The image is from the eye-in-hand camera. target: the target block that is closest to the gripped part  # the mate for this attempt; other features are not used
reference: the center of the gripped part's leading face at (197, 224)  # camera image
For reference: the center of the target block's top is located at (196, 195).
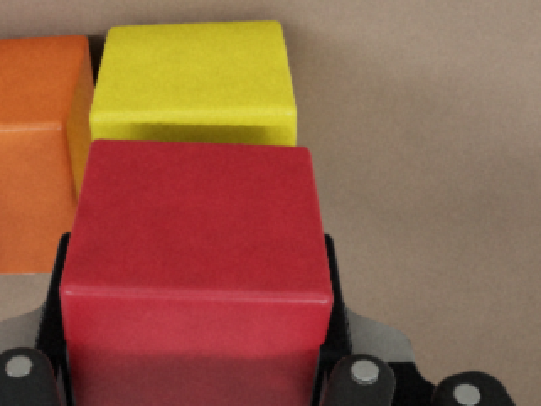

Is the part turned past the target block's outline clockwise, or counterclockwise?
clockwise
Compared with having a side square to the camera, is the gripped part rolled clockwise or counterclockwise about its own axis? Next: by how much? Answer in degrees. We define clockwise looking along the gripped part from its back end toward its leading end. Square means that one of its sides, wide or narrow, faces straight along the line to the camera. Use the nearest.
Clockwise, 1 degree
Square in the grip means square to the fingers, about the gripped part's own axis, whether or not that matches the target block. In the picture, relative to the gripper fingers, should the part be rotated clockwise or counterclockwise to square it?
It should be rotated counterclockwise.
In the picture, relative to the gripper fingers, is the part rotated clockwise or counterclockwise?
It's rotated clockwise.
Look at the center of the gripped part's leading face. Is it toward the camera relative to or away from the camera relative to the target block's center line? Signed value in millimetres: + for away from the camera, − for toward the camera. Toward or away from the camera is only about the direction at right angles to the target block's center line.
0
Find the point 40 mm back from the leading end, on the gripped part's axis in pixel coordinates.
(193, 347)
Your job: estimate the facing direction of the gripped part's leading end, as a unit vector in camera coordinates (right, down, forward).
[0.03, -0.60, 0.80]
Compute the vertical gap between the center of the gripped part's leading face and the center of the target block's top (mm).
12 mm
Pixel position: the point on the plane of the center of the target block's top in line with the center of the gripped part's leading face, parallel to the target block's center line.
(197, 194)
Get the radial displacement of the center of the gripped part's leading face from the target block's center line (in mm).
0 mm
